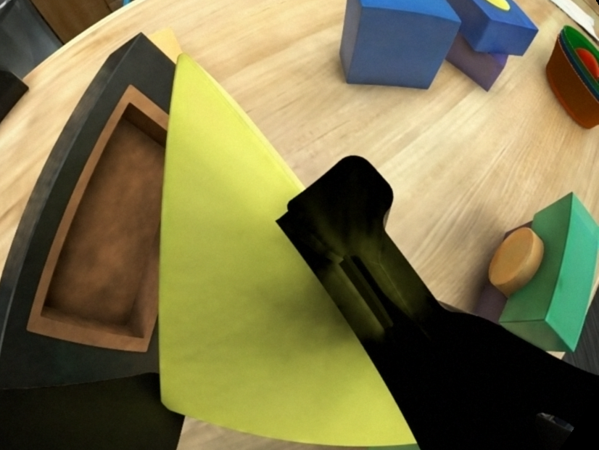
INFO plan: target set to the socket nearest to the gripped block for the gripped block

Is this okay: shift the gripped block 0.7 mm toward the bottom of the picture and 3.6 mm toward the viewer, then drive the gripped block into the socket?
No. That move goes the wrong way. Swing the gripped block's back end 27° toward the viewer, pivoting on its leading end. Roll it 28° clockwise, as seen from its back end. Move the gripped block 0.7 mm toward the bottom of the picture and 3.6 mm away from the viewer. Then push it straight in.
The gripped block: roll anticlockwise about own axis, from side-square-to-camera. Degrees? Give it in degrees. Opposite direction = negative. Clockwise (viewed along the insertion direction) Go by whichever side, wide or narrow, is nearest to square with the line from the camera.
17
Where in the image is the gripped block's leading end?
[198, 239]
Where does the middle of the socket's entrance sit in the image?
[131, 228]
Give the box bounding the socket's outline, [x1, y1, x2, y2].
[39, 101, 205, 338]
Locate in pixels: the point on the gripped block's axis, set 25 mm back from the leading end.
[305, 256]
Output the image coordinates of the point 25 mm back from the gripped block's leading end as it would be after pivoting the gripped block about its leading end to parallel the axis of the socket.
[293, 256]
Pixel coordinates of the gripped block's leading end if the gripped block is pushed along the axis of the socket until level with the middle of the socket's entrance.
[123, 223]
